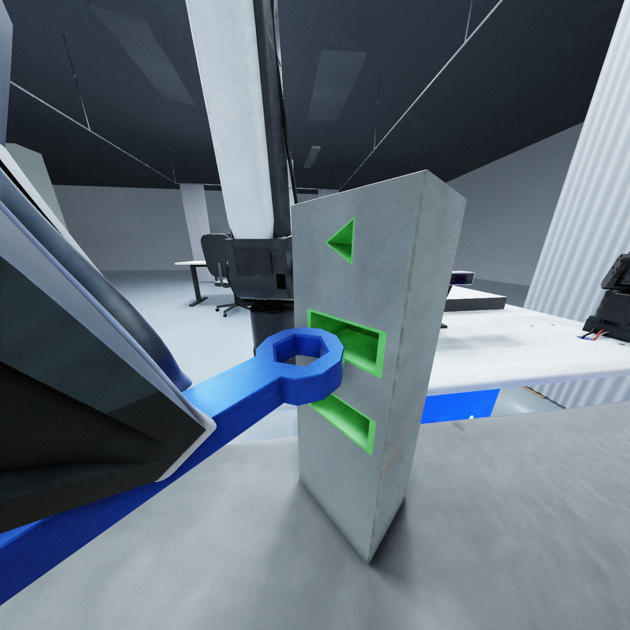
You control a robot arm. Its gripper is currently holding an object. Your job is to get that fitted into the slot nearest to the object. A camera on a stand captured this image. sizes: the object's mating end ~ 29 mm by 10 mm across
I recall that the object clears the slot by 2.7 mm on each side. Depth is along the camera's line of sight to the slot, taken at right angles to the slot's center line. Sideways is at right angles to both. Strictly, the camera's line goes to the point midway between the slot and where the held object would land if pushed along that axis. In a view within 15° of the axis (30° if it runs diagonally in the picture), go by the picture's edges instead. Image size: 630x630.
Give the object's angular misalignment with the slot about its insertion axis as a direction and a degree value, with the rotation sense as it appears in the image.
clockwise 3 deg

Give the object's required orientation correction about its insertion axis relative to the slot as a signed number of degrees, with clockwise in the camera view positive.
-3°

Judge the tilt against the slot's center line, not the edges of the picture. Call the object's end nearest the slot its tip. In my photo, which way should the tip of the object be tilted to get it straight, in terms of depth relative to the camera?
Away from the camera

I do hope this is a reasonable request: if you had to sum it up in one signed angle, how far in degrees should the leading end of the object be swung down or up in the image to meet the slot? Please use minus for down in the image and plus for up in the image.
-5°
